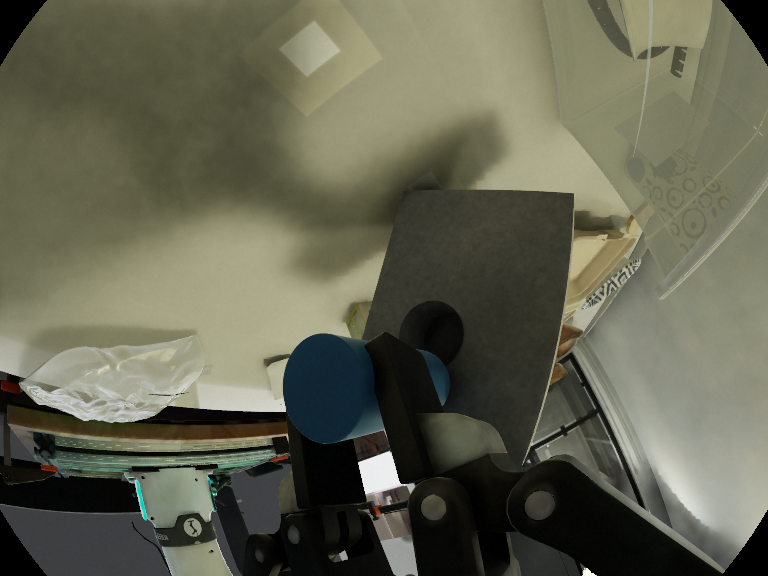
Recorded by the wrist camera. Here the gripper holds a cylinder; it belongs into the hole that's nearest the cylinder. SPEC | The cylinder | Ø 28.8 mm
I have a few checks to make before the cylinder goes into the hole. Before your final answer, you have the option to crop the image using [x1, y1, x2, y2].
[270, 240, 550, 520]
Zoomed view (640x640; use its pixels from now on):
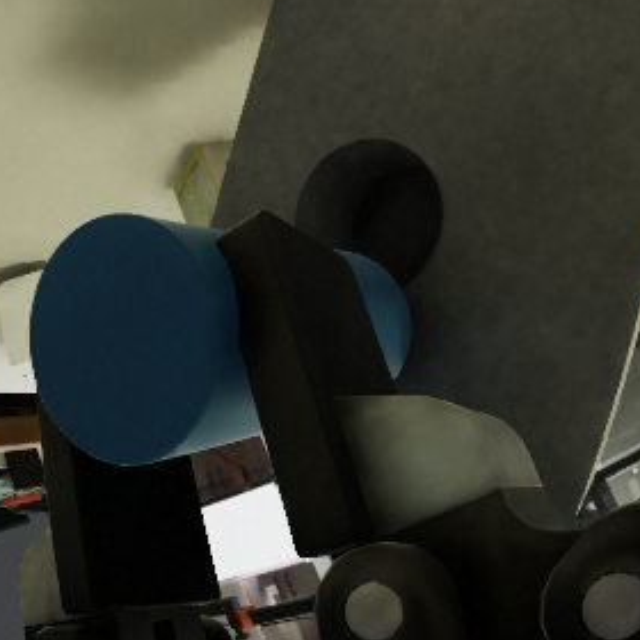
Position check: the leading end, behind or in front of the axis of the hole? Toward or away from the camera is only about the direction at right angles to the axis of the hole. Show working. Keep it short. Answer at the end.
Leading end at [336, 329], hole at [365, 217]
Gap along the axis ≈ 2.2 mm
Pushed straight in, it lands at [342, 329]
Its miss has a component of 4.8 px away from the viewer
Scale that way ≈ 4.91 px/mm
Offset = 4.8 / 4.91 = 1.0 mm
So: Behind
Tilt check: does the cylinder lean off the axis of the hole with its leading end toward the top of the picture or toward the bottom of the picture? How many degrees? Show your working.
Leading end at [336, 329]
50 mm back along its center line: [160, 338]
If it were straight, that would be at [155, 326]
The difference has a component of 10.0 px toward the bottom of the picture
At about 8.04 px/mm, that's 10.0 / 8.04 = 1.2 mm
Its rear end leans asin(1.2 / 50) = 1° that way, so its leading end points toward the top of the picture
So: Up, 1°
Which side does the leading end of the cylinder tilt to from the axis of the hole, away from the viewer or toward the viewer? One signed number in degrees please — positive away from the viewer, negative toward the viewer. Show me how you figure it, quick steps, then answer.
Leading end at [336, 329]
50 mm back along its center line: [160, 338]
If it were straight, that would be at [155, 326]
The difference has a component of 7.2 px toward the viewer
At about 6.39 px/mm, that's 7.2 / 6.39 = 1.1 mm
Its rear end leans asin(1.1 / 50) = 1° that way, so its leading end points away from the viewer
So: 1
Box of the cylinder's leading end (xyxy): [268, 251, 412, 406]
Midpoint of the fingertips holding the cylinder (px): [189, 305]
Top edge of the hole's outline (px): [377, 138]
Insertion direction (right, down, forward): [0.53, 0.27, 0.80]
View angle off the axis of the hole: 25°
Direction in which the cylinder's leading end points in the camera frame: [0.52, 0.24, 0.82]
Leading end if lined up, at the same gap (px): [360, 215]
